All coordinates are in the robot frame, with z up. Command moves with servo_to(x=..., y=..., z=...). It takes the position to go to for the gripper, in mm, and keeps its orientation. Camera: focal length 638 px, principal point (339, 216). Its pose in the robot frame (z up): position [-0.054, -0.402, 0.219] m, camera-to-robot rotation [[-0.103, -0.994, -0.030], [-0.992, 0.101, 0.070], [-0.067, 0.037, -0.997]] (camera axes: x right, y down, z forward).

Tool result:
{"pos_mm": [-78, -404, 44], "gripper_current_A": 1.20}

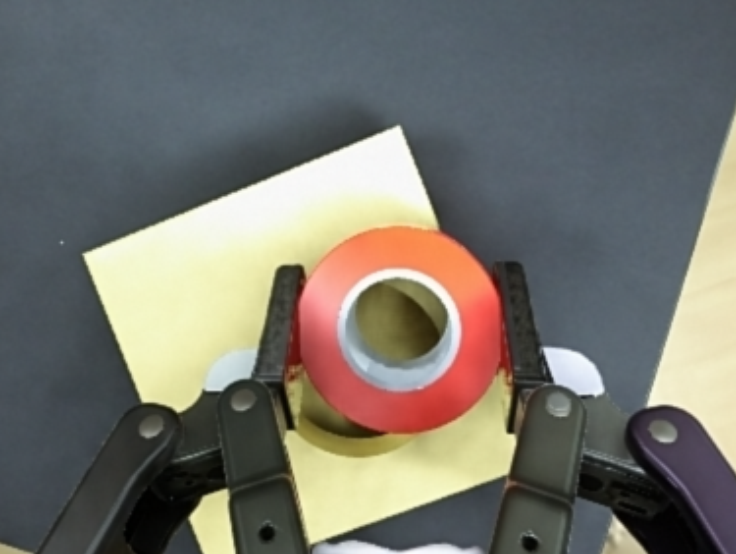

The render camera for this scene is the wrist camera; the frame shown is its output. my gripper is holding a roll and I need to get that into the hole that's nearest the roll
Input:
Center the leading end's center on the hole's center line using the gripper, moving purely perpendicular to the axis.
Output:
servo_to(x=-93, y=-389, z=44)
